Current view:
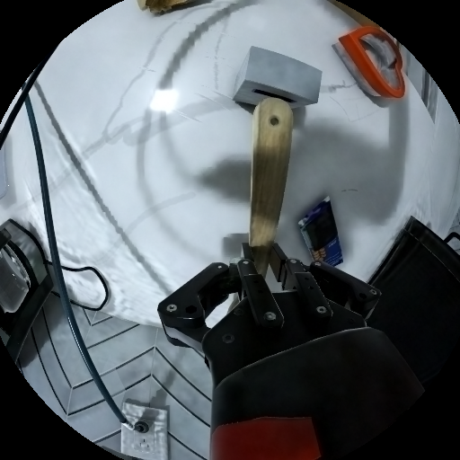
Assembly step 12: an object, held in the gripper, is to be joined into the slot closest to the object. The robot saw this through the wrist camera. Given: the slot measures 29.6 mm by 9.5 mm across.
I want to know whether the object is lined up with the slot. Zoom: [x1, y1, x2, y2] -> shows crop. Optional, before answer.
[170, 80, 320, 230]
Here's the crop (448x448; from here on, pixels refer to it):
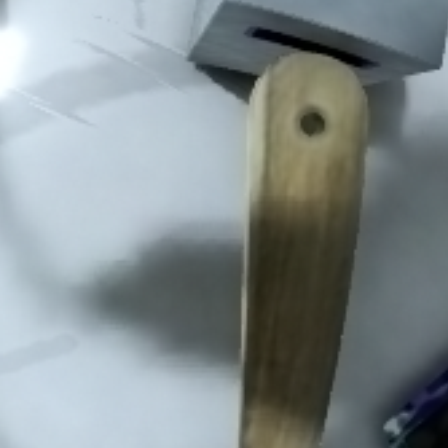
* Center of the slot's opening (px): (312, 47)
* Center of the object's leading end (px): (311, 54)
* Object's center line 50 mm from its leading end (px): (300, 247)
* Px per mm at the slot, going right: 4.2
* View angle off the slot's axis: 74°
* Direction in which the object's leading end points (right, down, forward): [0.02, -0.85, -0.52]
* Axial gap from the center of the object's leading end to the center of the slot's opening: 3 mm
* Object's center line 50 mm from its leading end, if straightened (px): (273, 244)
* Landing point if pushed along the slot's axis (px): (312, 45)

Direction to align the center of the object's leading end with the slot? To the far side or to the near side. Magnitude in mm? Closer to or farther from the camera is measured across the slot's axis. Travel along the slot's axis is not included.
Can't tell exactly from this view: somewhere between 8 mm to the near side and 3 mm to the far side. I'd look again from closer, or from another side.

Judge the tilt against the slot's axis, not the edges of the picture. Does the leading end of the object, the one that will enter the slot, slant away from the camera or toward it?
toward

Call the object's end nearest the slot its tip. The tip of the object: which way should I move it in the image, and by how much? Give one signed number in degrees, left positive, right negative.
-8°

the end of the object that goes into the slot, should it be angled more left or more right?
right
